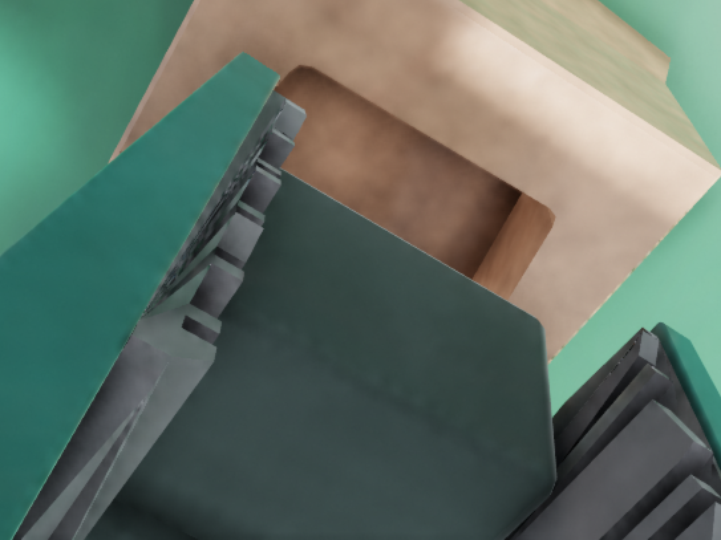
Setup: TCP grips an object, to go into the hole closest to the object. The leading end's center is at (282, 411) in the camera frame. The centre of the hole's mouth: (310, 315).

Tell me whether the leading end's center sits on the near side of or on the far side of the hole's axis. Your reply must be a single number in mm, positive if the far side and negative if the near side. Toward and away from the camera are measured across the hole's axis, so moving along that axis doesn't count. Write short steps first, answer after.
Leading end at (282, 411), hole at (310, 315)
Gap along the axis ≈ 16.4 mm
Pushed straight in, it lands at (297, 333)
Its miss has a component of 20.3 px to the far side
Scale that way ≈ 5.7 px/mm
Offset = 20.3 / 5.7 = 3.6 mm
Final answer: 3.6
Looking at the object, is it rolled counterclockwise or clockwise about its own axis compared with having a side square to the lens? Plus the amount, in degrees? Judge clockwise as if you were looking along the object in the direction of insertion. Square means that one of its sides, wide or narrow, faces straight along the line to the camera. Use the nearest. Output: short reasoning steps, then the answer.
Across its leading end, its midline runs from (117, 325) to (434, 490)
Square to the camera, that would run from (104, 360) to (454, 460)
So it's rolled about 15° clockwise
Final answer: 15° clockwise
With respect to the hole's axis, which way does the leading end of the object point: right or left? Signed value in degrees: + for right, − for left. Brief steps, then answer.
Leading end at (282, 411)
20 mm back along its center line: (243, 536)
If it were straight, that would be at (257, 537)
The difference has a component of 13.6 px left
At about 9.38 px/mm, that's 13.6 / 9.38 = 1.4 mm
Its rear end leans asin(1.4 / 20) = 4° that way, so its leading end points right
Final answer: 4
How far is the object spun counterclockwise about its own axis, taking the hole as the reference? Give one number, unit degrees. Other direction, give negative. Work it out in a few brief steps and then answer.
Across its leading end, its midline runs from (117, 325) to (434, 490)
Matched to the hole, that would run from (117, 324) to (433, 491)
So it's rolled about 0°
Final answer: 0
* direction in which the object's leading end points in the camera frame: [0.08, -0.49, 0.87]
